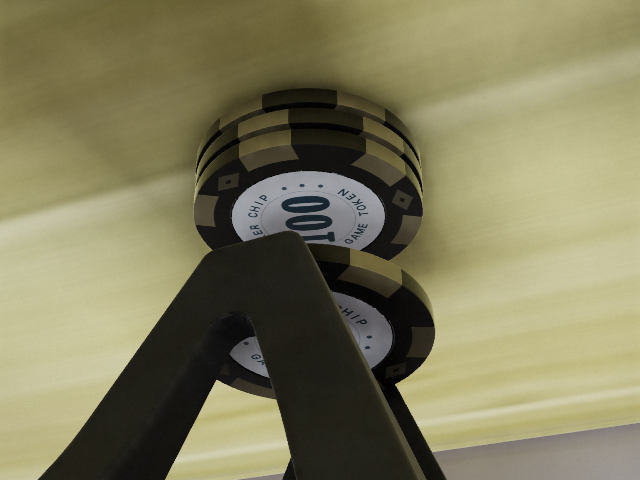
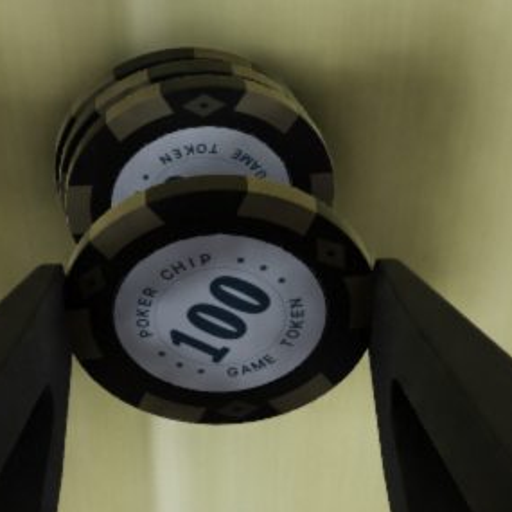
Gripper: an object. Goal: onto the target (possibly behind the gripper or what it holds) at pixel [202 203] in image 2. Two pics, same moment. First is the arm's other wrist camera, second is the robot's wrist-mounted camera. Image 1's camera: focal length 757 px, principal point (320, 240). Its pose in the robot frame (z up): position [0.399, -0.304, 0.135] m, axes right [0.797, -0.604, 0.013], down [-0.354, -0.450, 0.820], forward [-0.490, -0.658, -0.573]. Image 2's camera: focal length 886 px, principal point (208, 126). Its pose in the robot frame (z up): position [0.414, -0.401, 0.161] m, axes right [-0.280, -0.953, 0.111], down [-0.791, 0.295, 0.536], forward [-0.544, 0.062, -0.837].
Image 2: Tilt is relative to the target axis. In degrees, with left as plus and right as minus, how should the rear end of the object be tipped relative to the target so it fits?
-6°
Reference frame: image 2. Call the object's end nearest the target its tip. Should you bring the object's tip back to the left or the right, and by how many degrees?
The left, 6°
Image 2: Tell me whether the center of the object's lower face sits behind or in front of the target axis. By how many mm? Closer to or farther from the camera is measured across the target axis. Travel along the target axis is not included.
behind, 0.3 mm
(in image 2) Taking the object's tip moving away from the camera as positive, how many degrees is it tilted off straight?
2°
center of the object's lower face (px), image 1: (307, 323)
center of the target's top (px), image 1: (308, 221)
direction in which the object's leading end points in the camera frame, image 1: [0.01, -0.76, 0.65]
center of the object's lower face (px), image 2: (219, 300)
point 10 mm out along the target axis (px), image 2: (209, 247)
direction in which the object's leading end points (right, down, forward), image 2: [-0.01, -0.53, 0.85]
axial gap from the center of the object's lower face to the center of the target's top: 20.3 mm
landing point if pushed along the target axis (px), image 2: (202, 204)
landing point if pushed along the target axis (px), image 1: (307, 221)
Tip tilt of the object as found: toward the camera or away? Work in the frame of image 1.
As found, the tip is tilted 6° away from the camera.
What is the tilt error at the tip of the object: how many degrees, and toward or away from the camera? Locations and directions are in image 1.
6° away from the camera
